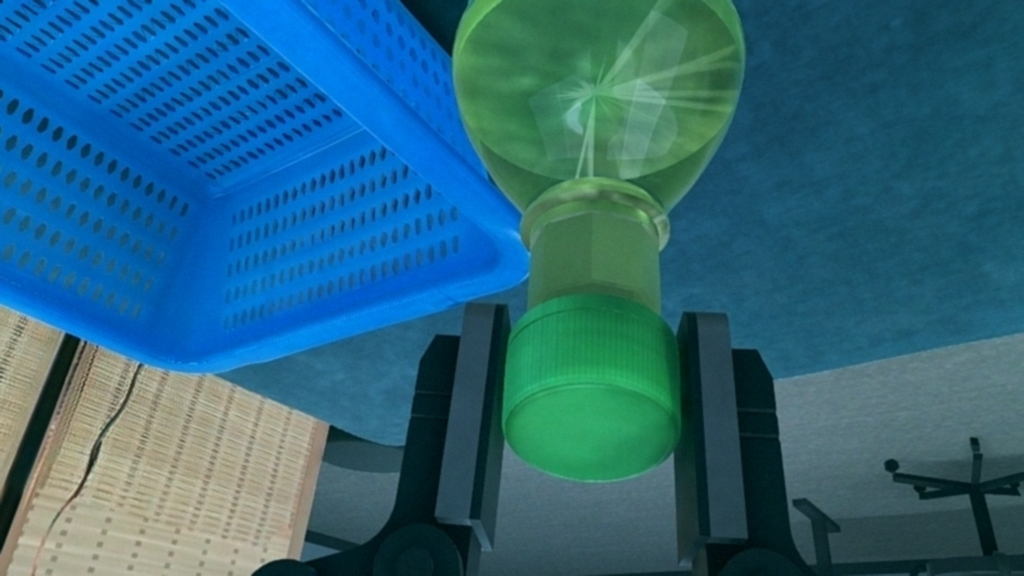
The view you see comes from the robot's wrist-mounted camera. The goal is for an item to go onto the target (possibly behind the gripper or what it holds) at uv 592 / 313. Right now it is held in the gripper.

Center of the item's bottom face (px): [591, 352]
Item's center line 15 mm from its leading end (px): [590, 421]
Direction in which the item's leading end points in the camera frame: [0.09, -0.70, 0.71]
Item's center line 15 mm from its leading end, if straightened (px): [591, 432]
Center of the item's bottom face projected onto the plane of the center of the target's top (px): [592, 306]

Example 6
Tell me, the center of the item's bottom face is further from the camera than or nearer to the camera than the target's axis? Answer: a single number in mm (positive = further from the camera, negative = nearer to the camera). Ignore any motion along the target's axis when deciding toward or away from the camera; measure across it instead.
-2.9

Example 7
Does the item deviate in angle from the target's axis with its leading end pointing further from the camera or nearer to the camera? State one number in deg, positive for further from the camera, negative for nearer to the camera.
15
